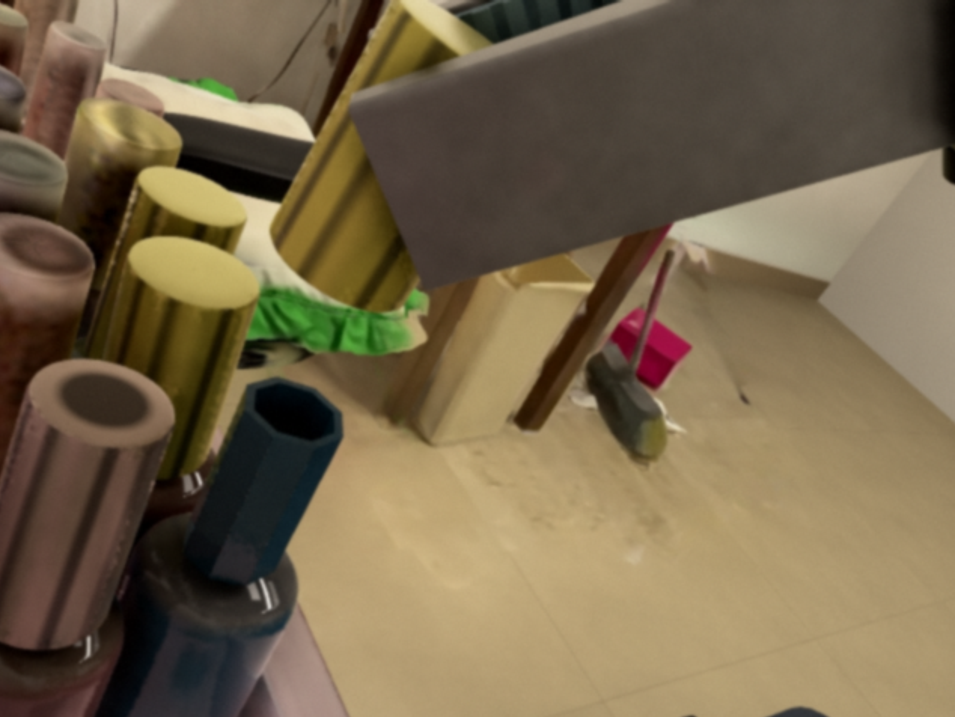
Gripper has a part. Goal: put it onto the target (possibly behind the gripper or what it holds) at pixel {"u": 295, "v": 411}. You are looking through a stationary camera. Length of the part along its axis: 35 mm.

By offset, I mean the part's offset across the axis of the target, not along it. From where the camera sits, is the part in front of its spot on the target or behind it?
behind
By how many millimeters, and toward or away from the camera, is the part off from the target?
2 mm away from the camera.
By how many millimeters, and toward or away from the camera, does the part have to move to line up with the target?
2 mm toward the camera.
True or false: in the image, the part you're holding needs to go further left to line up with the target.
False
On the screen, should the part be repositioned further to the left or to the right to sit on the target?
It should be repositioned further to the right.
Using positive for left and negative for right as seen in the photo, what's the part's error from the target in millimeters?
+3 mm
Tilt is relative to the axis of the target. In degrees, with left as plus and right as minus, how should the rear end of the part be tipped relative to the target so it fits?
+5°
